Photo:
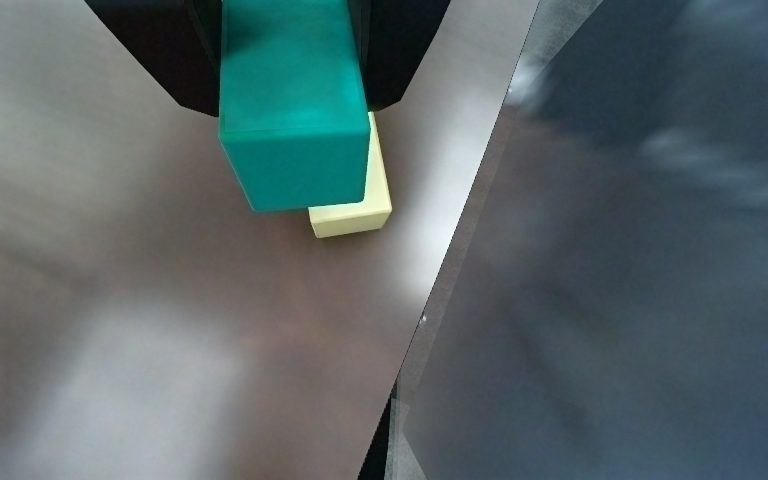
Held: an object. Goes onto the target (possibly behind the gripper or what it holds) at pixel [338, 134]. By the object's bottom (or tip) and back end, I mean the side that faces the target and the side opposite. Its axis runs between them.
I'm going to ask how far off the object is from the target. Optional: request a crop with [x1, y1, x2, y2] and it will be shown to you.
[180, 0, 550, 370]
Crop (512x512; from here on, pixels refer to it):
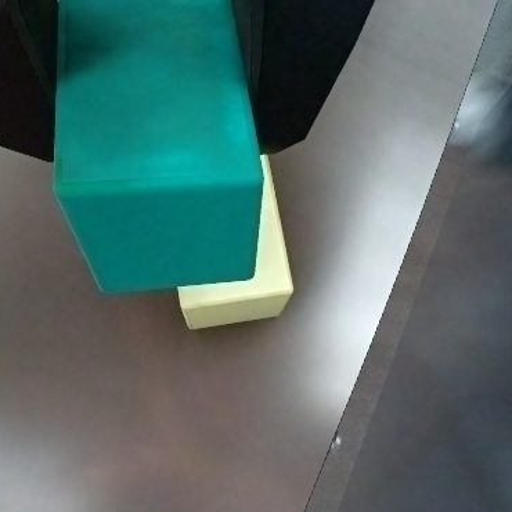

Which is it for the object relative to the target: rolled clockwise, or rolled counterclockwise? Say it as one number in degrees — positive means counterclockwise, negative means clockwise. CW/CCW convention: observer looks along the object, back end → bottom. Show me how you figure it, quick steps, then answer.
Across its bottom, its midline runs from x=98, y=169 to x=236, y=162
Matched to the target, that would run from x=98, y=172 to x=236, y=159
So it's rolled about 3° clockwise
Answer: -3

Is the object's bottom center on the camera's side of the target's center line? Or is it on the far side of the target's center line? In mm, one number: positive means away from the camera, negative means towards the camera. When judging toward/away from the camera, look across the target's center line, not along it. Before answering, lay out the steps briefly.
Bottom at x=168, y=165, target at x=218, y=186
Gap along the axis ≈ 19.6 mm
Pushed straight on, it lands at x=176, y=204
Its miss has a component of 16.3 px towards the camera
Scale that way ≈ 3.71 px/mm
Offset = 16.3 / 3.71 = 4.4 mm
Answer: -4.4

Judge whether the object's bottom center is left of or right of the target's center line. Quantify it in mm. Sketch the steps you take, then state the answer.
Bottom at x=168, y=165, target at x=218, y=186
Gap along the axis ≈ 19.6 mm
Pushed straight on, it lands at x=176, y=204
Its miss has a component of 44.0 px left
Scale that way ≈ 3.99 px/mm
Offset = 44.0 / 3.99 = 11.0 mm
Answer: Left, 11.0 mm

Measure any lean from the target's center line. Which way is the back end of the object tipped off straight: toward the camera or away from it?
The back end is tipped away from the camera.

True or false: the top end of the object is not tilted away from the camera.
False

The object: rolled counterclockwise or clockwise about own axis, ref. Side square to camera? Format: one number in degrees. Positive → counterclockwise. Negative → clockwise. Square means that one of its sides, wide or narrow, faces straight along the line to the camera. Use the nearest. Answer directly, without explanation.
-3

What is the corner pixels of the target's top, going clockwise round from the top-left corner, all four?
x=144, y=83, x=254, y=74, x=295, y=293, x=179, y=310

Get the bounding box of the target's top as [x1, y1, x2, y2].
[144, 74, 295, 310]

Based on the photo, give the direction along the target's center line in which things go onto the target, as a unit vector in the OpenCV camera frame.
[-0.13, 0.18, 0.98]

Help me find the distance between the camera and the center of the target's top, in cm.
13.5 cm

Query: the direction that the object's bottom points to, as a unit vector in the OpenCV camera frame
[-0.09, 0.42, 0.90]

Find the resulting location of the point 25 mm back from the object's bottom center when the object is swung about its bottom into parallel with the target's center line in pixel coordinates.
x=154, y=90
